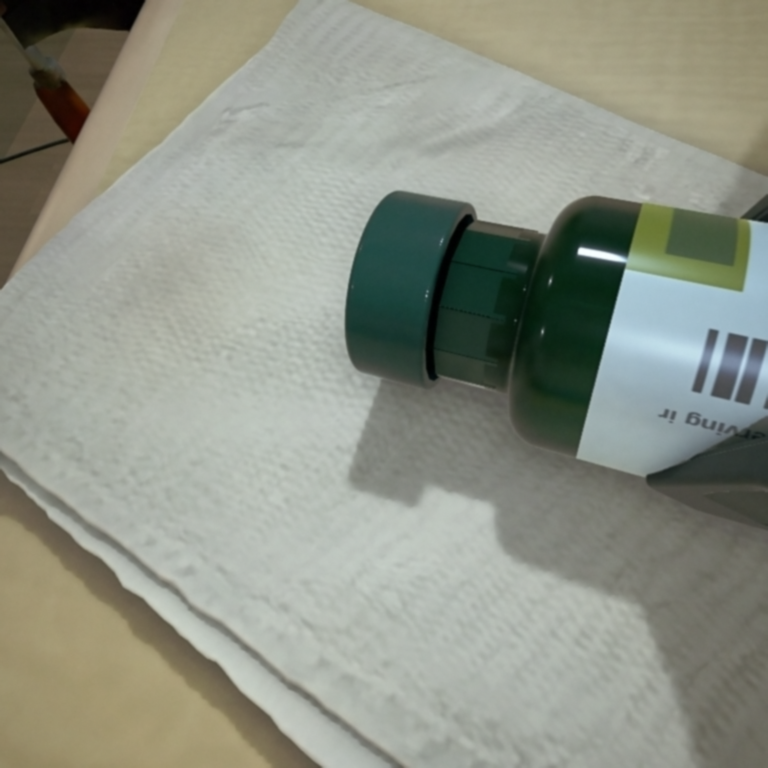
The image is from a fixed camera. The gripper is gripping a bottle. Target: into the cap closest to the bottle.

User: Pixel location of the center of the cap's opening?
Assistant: (452, 299)
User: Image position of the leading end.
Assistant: (459, 301)
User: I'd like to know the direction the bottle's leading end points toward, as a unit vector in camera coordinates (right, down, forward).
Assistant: [-0.93, -0.24, 0.28]
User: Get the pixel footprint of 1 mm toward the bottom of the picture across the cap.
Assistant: 4.9
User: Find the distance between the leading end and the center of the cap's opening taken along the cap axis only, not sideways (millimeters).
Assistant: 1
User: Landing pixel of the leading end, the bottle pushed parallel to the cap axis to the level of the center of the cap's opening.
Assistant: (454, 300)
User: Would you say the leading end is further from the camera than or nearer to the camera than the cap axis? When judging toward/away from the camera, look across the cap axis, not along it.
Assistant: further
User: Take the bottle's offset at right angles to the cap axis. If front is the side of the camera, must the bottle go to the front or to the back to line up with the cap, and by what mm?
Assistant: To the front, 2 mm.
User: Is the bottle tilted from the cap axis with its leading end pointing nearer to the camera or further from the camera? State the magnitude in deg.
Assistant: 1 degree further
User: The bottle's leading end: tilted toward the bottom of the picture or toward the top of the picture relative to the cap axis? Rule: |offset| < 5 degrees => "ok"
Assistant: ok
